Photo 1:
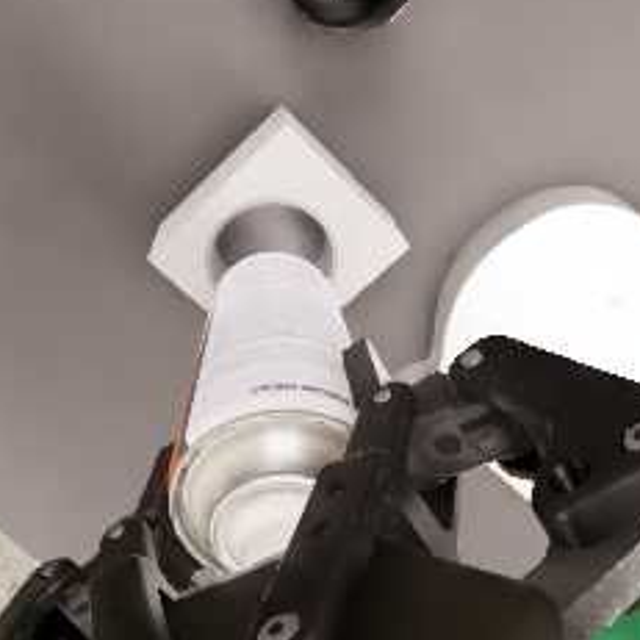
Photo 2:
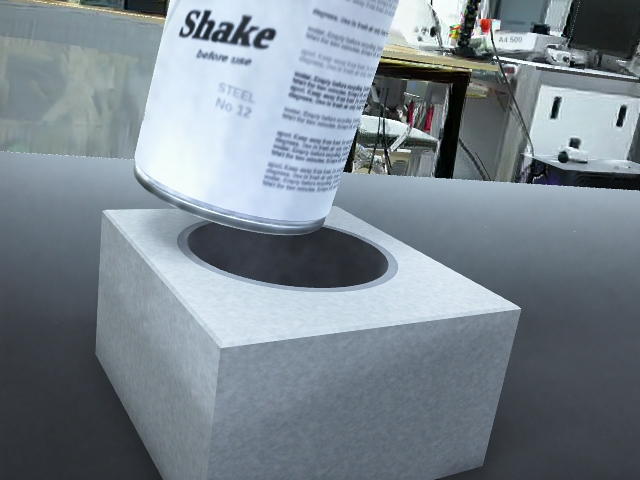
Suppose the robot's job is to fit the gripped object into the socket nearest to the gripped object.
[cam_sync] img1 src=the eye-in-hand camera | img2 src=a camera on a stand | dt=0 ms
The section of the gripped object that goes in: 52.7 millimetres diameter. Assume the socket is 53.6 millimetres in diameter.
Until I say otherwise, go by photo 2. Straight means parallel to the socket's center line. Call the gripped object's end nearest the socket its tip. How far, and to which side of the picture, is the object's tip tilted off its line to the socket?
9° to the left
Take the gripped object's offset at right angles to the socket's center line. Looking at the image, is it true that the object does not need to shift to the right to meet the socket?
No
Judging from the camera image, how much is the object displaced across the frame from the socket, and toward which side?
17.0 mm toward the left
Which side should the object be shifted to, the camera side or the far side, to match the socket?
The camera side, 4.9 mm.
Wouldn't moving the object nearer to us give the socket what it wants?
Yes
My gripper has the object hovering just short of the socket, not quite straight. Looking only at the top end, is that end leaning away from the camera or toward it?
Toward the camera.
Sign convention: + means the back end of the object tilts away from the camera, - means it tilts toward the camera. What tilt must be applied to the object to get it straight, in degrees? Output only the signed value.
+2
